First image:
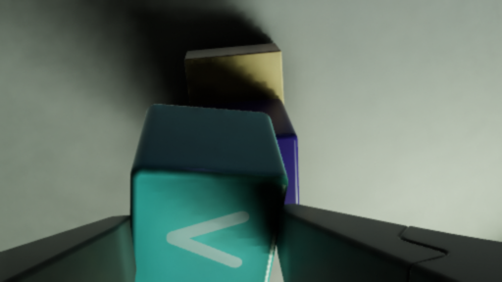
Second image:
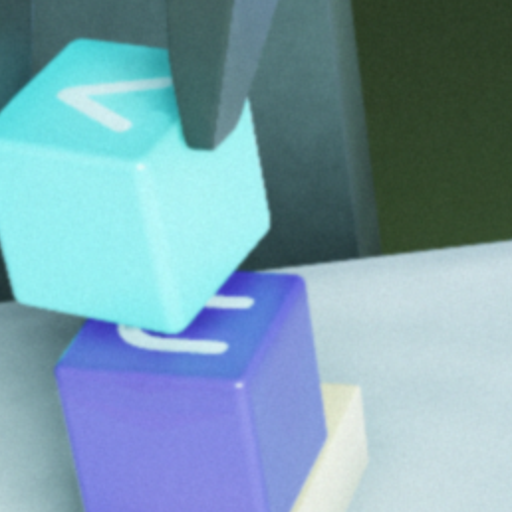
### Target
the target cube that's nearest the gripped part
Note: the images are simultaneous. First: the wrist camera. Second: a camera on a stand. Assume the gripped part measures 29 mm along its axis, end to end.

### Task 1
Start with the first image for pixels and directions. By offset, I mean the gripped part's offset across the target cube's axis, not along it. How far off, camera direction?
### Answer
10.5 mm too close to the camera.

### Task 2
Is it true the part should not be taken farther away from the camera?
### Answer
No

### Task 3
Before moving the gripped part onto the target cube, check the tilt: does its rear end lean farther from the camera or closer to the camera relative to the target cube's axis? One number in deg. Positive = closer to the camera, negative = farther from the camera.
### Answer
-4

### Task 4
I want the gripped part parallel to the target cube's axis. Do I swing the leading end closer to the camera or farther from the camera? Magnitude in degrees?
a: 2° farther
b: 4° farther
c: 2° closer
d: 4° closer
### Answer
b

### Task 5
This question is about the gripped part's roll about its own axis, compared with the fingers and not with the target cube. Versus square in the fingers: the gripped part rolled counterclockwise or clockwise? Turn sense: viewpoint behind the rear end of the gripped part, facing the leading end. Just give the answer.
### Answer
clockwise

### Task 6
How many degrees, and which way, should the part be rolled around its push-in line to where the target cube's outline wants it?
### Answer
11° counterclockwise.

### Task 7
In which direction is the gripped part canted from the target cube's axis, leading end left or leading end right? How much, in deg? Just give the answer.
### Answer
left, 1°

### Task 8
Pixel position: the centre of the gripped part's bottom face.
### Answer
(205, 159)

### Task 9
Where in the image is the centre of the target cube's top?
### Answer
(244, 189)

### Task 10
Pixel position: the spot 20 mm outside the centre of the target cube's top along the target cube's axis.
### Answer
(250, 233)

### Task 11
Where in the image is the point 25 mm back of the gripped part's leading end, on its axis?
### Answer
(205, 221)

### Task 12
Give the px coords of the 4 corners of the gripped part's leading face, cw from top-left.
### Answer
(147, 100), (271, 110), (255, 209), (144, 203)

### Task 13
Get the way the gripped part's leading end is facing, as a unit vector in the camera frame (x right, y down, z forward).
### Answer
[-0.09, -0.47, 0.88]

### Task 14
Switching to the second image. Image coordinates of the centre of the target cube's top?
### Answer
(179, 319)

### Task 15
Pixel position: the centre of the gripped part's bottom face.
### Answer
(144, 266)

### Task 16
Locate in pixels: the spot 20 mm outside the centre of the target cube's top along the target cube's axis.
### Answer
(157, 198)

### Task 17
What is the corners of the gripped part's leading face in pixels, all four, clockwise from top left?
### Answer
(111, 198), (277, 226), (180, 341), (10, 306)

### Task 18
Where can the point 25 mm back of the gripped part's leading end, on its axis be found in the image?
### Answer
(112, 122)

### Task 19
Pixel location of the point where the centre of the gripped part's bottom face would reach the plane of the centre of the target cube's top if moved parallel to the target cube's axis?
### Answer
(146, 276)

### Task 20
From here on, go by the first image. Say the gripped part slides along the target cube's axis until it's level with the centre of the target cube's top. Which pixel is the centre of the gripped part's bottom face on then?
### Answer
(205, 155)
